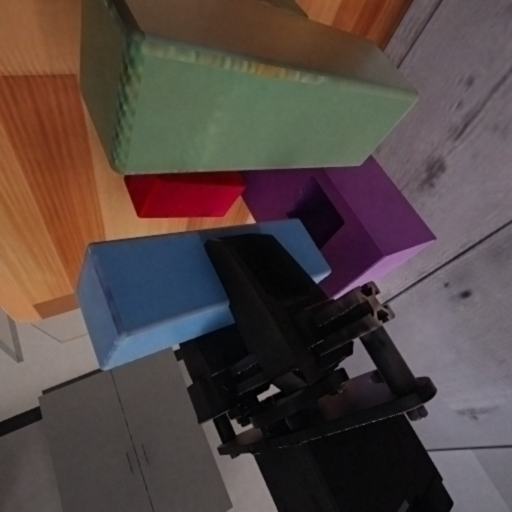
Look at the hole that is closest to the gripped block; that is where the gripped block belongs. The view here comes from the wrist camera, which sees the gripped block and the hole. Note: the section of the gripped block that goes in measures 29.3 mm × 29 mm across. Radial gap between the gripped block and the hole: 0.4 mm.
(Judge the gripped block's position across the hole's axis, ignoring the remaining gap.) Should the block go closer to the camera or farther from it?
Farther

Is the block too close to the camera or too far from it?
Too close

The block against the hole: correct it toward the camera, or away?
away

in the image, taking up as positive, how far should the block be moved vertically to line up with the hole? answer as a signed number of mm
+18.5 mm

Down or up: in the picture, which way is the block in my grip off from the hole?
down

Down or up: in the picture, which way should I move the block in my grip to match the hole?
up

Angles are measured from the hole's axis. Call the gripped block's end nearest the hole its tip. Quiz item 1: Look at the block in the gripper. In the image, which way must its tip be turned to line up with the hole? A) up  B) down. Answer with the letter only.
A

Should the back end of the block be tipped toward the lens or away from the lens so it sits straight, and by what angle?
Away from the lens, 9°
